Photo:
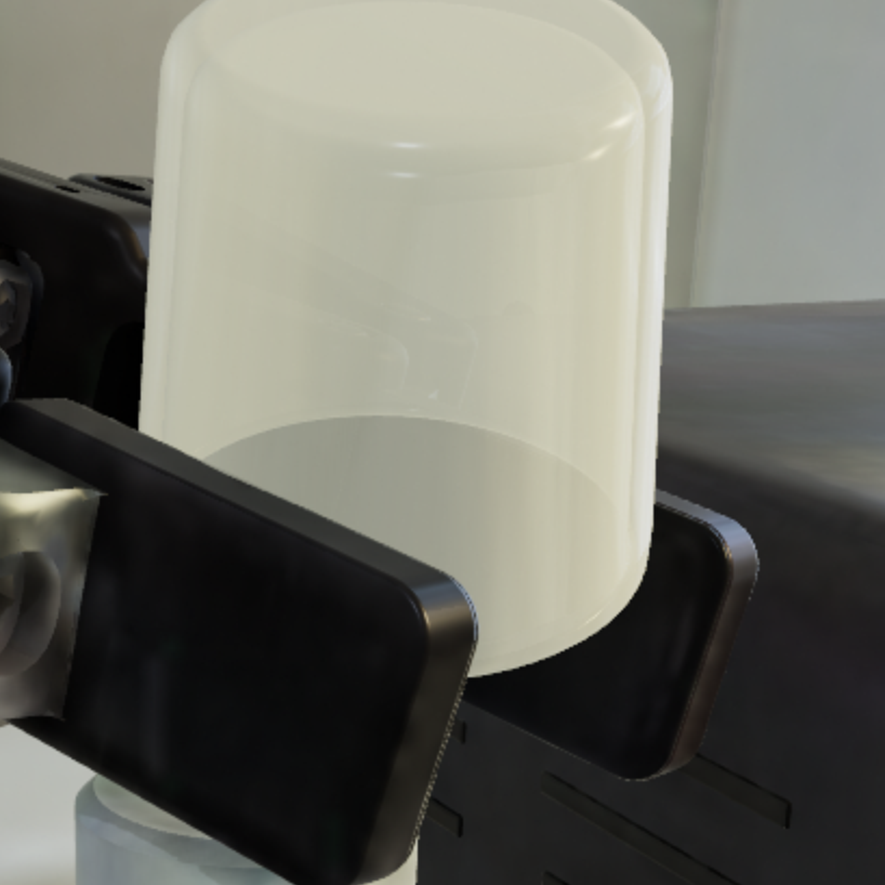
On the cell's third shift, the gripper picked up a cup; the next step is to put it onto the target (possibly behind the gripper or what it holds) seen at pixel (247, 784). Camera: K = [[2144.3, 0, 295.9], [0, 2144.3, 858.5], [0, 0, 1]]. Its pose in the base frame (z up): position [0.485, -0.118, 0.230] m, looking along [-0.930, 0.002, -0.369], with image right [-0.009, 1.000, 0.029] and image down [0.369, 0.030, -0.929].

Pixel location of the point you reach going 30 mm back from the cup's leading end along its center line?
(411, 156)
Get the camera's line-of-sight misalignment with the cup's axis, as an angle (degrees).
58°
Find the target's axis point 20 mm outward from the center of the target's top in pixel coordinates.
(252, 533)
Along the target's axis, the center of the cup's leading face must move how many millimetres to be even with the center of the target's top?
19 mm
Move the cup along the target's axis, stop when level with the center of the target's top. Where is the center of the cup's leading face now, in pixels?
(380, 770)
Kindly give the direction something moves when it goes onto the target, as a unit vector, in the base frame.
[0.00, 0.00, -1.00]
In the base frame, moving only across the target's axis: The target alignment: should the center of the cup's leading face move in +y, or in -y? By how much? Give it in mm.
-y, 11 mm
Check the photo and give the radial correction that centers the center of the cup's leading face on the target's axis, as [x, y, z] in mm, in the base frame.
[4.4, -10.5, 0.0]
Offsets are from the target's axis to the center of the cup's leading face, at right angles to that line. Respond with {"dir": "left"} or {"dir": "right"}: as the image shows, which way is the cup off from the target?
{"dir": "right"}
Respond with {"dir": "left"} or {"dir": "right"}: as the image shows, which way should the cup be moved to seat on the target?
{"dir": "left"}
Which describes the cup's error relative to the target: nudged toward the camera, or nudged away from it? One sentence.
It's nudged away from the camera.
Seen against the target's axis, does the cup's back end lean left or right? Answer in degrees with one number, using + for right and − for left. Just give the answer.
0
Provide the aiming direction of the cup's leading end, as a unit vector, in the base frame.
[-0.33, 0.01, -0.95]
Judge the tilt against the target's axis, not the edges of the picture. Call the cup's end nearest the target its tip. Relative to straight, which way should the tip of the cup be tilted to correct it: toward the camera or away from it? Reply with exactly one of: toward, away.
toward
